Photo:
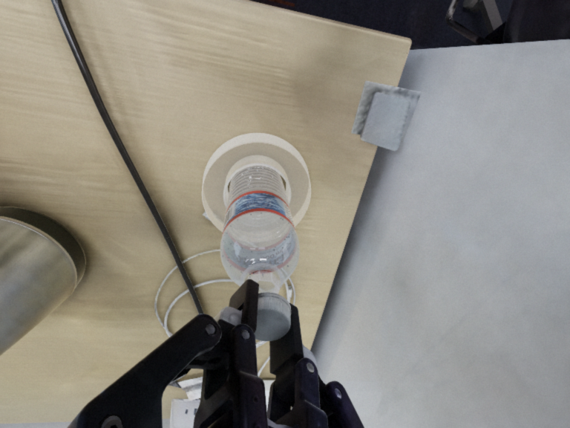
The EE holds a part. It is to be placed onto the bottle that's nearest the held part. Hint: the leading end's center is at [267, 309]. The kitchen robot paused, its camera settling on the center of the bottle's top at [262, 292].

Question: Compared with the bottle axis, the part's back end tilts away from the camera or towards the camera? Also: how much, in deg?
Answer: 1° towards
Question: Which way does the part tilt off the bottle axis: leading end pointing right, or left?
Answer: Right
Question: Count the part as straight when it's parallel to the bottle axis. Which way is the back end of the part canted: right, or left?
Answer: It's canted left.
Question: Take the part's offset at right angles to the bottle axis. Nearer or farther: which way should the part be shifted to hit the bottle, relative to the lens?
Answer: Farther
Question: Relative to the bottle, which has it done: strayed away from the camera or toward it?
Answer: toward
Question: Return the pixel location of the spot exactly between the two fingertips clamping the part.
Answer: [264, 301]
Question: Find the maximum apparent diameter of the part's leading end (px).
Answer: 47
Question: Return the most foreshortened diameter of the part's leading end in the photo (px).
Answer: 34
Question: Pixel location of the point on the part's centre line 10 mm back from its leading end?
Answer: [266, 323]
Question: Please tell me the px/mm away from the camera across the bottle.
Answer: 1.1
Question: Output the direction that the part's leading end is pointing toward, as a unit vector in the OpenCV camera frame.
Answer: [-0.03, -0.47, 0.88]
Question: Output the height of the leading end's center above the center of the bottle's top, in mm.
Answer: 18.3
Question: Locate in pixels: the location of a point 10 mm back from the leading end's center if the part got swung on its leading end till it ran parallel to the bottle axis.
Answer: [268, 323]
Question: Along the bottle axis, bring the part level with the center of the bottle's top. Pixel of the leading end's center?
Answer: [265, 288]
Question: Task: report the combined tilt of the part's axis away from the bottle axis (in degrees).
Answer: 5
